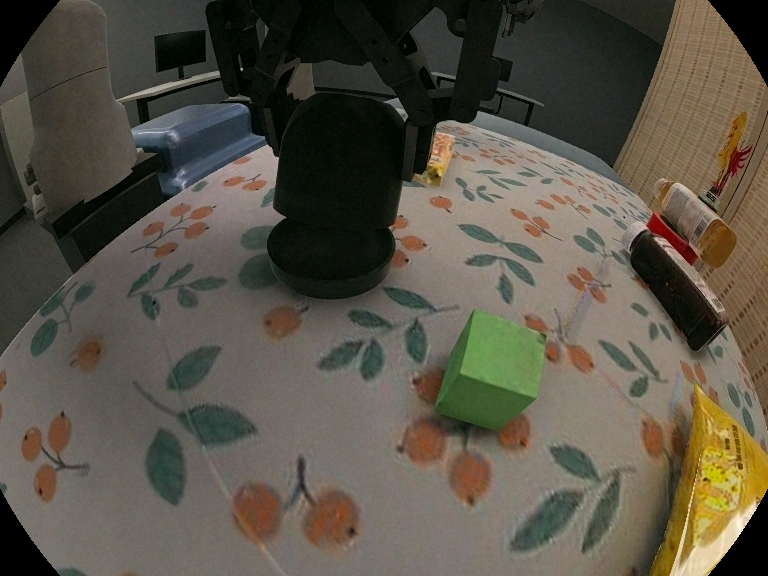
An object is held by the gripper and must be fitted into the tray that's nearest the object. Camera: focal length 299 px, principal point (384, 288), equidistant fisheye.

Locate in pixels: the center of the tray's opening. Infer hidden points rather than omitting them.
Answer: (331, 237)

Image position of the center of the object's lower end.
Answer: (335, 208)

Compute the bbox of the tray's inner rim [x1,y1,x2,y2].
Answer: [270, 207, 391, 279]

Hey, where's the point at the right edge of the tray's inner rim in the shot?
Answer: (392, 239)

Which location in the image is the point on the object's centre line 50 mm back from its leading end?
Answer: (348, 128)

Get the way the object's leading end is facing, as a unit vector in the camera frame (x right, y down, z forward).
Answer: [-0.19, 0.86, 0.47]

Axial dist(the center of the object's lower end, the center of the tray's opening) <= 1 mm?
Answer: No

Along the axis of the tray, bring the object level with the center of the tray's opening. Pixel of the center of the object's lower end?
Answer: (334, 234)

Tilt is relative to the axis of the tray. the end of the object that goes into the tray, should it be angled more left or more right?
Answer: right

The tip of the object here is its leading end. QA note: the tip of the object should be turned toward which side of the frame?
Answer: Right

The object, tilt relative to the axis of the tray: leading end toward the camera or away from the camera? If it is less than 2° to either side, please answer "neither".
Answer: Toward

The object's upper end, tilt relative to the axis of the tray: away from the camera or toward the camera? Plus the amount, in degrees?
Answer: Away, 15°

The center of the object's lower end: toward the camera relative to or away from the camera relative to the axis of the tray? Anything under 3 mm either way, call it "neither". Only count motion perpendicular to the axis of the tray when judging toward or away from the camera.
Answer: Away

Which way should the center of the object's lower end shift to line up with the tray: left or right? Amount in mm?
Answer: Left, 1.8 mm

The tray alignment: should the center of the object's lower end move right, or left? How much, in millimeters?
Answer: Left, 1.8 mm
